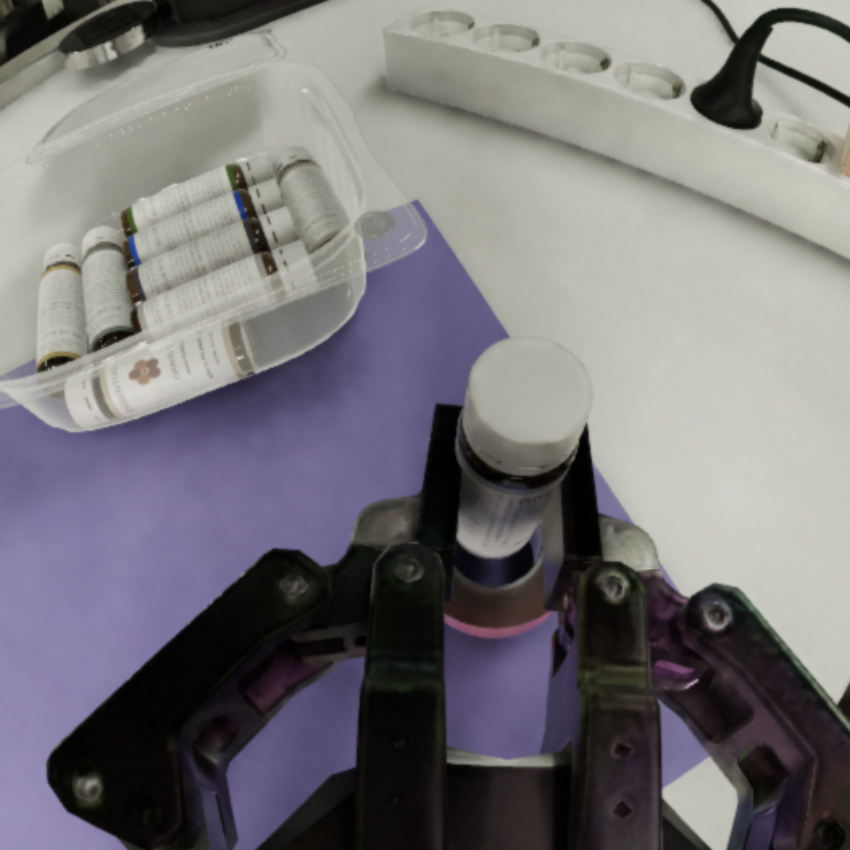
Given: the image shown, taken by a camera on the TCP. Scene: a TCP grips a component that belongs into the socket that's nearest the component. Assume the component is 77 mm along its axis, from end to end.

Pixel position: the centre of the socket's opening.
(495, 540)

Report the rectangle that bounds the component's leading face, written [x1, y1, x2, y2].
[450, 483, 532, 560]

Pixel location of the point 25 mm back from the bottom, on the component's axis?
(500, 492)

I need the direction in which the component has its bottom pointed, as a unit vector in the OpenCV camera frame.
[-0.11, 0.56, 0.82]

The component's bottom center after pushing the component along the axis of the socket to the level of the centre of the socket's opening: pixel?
(491, 523)

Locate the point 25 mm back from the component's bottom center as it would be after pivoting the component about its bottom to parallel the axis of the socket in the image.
(493, 491)

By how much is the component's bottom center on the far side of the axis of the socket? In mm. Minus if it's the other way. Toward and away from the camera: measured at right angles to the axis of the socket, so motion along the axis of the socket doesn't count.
+5

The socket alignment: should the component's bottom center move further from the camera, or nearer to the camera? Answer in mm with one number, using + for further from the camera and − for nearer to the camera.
-5

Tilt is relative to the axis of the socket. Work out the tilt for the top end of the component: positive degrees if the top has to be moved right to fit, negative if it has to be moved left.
-4°

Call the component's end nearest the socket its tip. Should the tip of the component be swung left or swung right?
It should be swung right.

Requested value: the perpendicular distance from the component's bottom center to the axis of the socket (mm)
5
